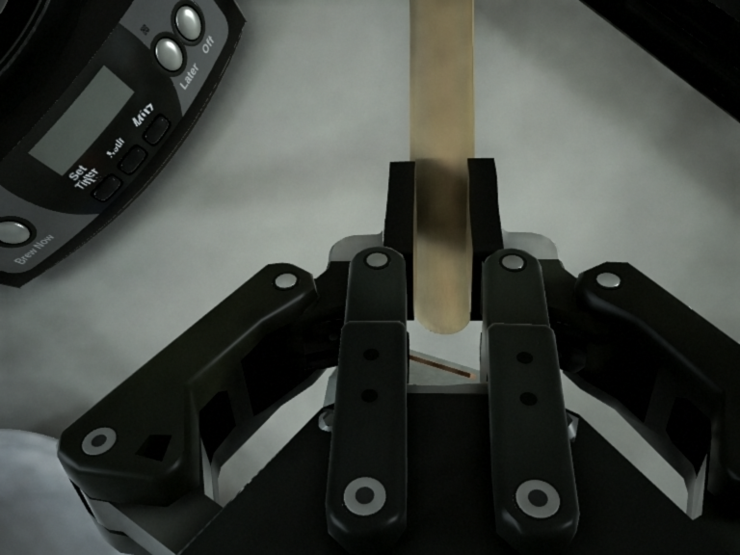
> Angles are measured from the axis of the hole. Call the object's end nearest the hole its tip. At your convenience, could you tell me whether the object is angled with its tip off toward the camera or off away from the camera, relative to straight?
Away
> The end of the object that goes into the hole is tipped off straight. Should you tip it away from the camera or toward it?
toward
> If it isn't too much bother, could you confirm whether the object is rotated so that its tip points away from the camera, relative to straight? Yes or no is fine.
Yes
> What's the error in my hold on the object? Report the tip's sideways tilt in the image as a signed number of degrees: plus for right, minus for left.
13°
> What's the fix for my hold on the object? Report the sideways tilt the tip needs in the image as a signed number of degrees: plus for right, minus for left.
-13°
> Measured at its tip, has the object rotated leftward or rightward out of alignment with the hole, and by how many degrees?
Rightward, 13°
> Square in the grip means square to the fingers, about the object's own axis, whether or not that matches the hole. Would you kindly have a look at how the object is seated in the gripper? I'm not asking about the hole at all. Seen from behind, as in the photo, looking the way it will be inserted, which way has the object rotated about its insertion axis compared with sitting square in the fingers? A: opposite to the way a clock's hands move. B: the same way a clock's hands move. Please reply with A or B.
B
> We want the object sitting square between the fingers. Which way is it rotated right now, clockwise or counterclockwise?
Right now it's rotated clockwise, by 14°.
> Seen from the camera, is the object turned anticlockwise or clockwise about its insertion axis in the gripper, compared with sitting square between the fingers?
Clockwise
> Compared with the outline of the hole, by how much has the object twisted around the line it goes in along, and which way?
Clockwise, 3°.
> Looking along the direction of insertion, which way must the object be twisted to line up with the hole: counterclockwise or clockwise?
counterclockwise
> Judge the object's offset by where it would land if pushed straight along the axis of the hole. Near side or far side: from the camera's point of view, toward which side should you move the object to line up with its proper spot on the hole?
Near side
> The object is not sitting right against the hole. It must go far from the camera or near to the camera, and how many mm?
Near to the camera, by 10.9 mm.
